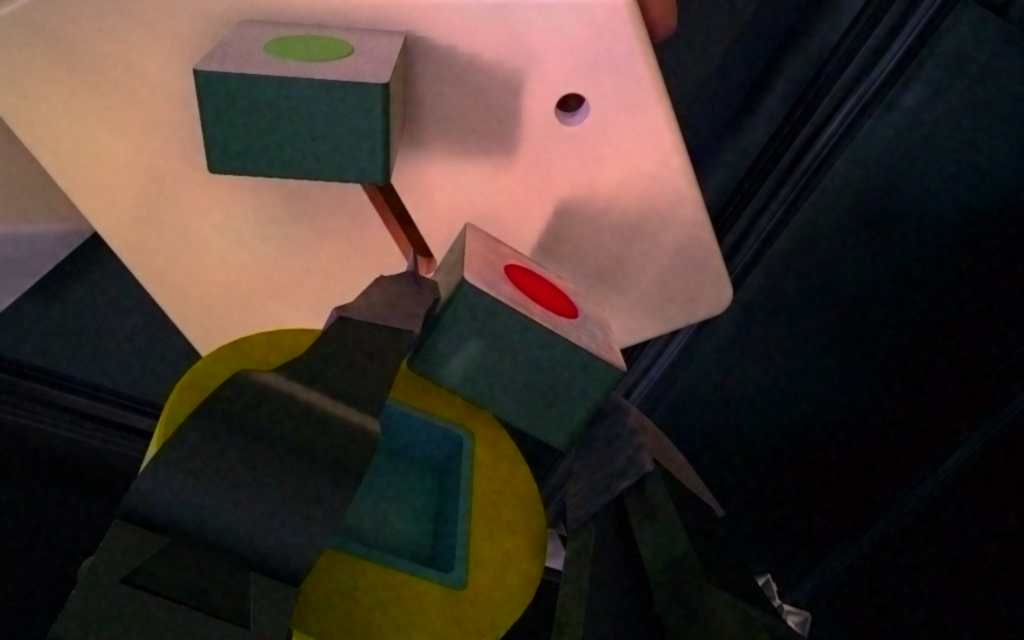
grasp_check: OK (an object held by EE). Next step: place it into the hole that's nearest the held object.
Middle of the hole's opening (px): [373, 466]
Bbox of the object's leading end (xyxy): [403, 295, 566, 456]
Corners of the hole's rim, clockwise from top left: [302, 371], [463, 434], [454, 576], [254, 508]
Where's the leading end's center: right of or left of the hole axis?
Right
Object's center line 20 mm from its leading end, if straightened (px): [532, 301]
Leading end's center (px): [486, 370]
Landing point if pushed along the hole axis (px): [444, 433]
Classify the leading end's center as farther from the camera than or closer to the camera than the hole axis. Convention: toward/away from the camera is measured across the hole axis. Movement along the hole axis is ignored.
Farther
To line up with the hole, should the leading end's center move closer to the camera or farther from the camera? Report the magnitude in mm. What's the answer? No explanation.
Closer, 20.9 mm
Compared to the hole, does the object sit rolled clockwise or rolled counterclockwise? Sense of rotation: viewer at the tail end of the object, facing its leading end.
Clockwise
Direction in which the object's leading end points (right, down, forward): [-0.54, 0.78, 0.32]
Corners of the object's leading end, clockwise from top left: [417, 295], [551, 370], [566, 456], [403, 369]
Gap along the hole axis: 20.8 mm
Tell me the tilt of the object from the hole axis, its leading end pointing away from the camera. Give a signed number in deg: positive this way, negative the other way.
-10.9
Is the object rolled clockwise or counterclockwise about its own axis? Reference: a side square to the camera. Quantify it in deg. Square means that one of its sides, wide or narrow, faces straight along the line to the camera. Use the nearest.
Counterclockwise, 15.6 deg
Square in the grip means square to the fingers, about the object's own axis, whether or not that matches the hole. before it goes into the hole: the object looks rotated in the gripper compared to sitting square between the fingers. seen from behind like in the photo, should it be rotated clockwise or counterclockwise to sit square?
counterclockwise
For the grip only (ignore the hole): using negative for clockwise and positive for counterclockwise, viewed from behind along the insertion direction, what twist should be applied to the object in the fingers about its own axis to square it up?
2.0°
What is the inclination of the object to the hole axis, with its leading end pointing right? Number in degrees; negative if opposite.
-1.4
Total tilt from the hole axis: 11.0 deg
